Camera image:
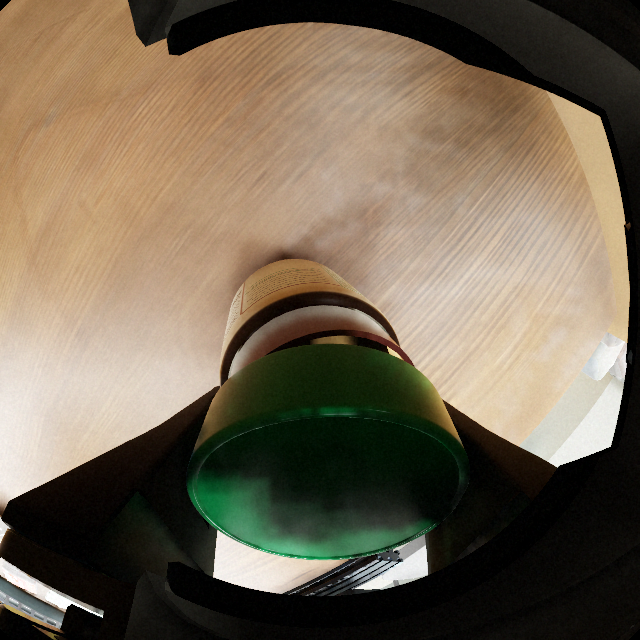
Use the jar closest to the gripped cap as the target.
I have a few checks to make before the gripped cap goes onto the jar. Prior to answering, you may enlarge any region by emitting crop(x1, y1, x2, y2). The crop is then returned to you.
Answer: crop(170, 220, 520, 570)
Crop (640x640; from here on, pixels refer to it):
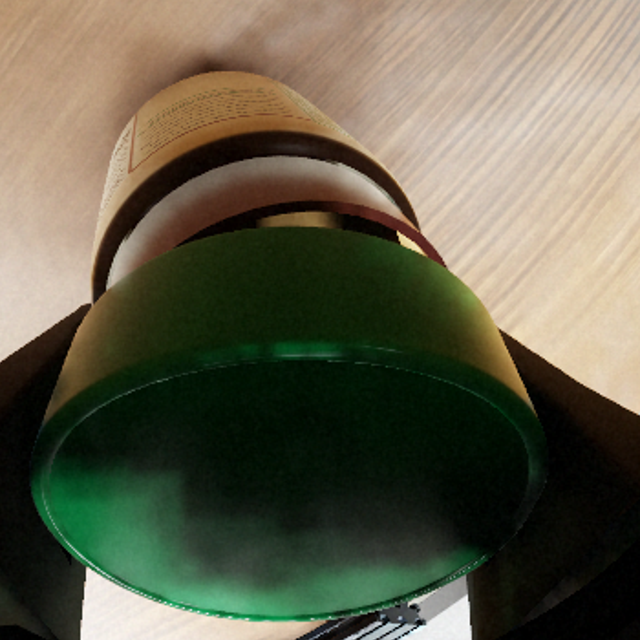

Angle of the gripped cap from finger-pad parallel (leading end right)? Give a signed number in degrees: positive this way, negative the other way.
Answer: -0.3

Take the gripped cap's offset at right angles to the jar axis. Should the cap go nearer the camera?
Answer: Yes

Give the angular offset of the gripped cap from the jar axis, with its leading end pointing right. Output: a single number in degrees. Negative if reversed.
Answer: 11.8

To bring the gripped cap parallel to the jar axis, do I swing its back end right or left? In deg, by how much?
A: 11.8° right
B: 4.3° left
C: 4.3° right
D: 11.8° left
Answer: A

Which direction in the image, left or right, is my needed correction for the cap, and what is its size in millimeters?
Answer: Right, 3.4 mm

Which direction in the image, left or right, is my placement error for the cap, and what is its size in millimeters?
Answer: Left, 3.4 mm
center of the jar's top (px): (292, 368)
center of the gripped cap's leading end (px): (287, 419)
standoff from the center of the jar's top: 0.0085 m
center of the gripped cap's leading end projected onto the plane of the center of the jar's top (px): (275, 383)
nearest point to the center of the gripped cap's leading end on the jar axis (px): (306, 404)
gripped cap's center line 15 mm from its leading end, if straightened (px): (313, 496)
